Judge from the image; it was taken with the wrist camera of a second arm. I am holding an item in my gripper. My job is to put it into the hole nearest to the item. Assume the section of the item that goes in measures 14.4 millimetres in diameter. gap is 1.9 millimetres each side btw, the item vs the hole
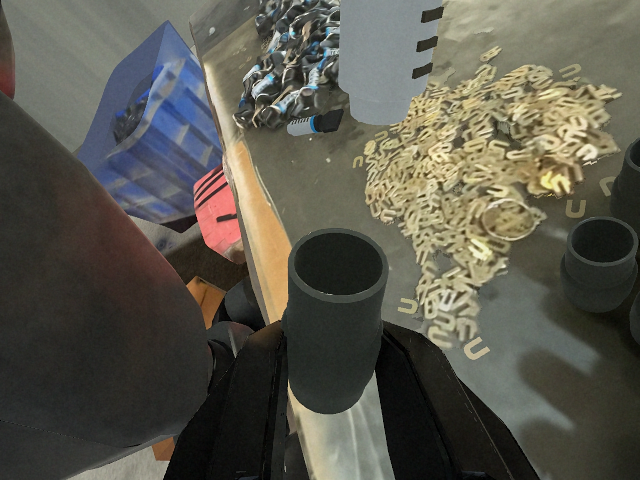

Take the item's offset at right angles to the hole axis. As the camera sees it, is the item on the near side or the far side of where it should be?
the far side
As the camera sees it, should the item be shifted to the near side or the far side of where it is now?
the near side
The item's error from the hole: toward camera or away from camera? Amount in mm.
Away from camera, 10.6 mm.
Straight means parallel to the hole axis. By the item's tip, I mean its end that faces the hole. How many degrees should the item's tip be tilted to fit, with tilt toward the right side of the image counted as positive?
-2°
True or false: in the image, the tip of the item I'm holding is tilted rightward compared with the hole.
True
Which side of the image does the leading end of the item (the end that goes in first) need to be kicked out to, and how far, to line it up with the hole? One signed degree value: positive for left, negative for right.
2°
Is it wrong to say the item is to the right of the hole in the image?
No
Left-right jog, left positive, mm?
4.4 mm
